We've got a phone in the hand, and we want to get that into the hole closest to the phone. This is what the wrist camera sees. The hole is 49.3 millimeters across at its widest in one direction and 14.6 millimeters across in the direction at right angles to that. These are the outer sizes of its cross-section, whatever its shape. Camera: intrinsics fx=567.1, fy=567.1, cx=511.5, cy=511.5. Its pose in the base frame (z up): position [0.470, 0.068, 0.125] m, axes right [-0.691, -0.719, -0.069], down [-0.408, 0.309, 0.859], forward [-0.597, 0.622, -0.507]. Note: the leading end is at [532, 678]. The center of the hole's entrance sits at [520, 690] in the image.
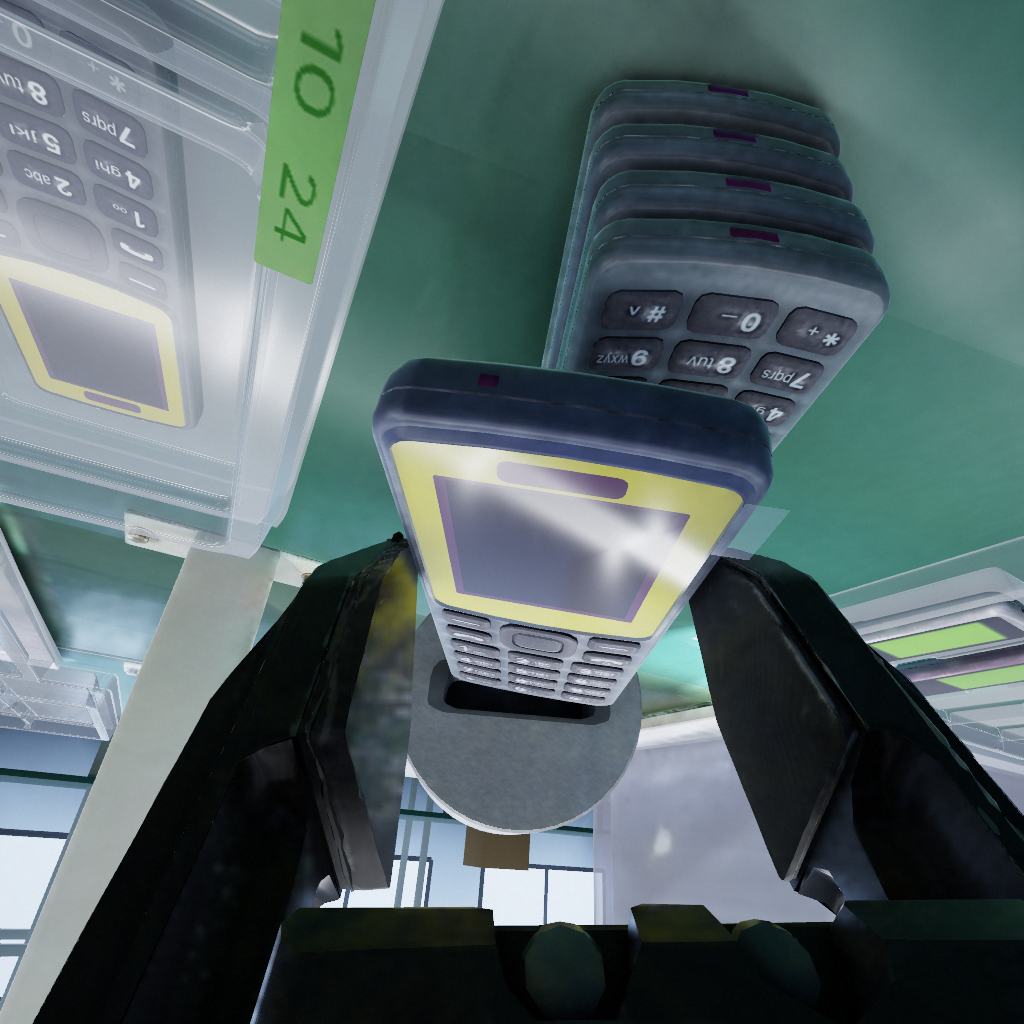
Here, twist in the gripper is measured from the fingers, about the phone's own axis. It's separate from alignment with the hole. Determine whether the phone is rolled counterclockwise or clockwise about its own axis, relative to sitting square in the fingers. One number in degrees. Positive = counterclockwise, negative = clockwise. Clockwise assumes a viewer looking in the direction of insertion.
-11
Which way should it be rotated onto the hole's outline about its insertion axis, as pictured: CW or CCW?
CCW
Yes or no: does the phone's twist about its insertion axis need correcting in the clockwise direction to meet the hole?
No
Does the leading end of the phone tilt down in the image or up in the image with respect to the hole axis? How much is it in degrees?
0°
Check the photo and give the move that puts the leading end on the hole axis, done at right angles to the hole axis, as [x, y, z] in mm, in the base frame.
[1.4, 1.3, 0.0]
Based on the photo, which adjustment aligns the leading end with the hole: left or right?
Left
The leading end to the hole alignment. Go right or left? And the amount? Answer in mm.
1.9 mm left
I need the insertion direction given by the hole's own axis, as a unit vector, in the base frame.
[-0.66, 0.75, 0.00]
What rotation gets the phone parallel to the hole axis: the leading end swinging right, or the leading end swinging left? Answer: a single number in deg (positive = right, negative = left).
-5
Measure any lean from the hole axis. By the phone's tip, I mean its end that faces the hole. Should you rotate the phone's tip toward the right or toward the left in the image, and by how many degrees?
Toward the left, 5°
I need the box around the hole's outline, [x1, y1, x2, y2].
[443, 664, 595, 719]
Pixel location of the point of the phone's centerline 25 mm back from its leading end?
[536, 653]
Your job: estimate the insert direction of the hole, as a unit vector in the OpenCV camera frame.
[-0.09, 0.50, 0.86]
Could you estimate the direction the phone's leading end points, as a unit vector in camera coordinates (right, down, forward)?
[-0.01, 0.51, 0.86]
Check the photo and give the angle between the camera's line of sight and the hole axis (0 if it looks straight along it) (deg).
14
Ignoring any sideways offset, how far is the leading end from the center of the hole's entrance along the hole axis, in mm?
Unclear from nearly end-on: probably 3 to 24 mm. A side view would help.
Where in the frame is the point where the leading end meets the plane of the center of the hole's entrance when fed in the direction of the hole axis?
[526, 691]
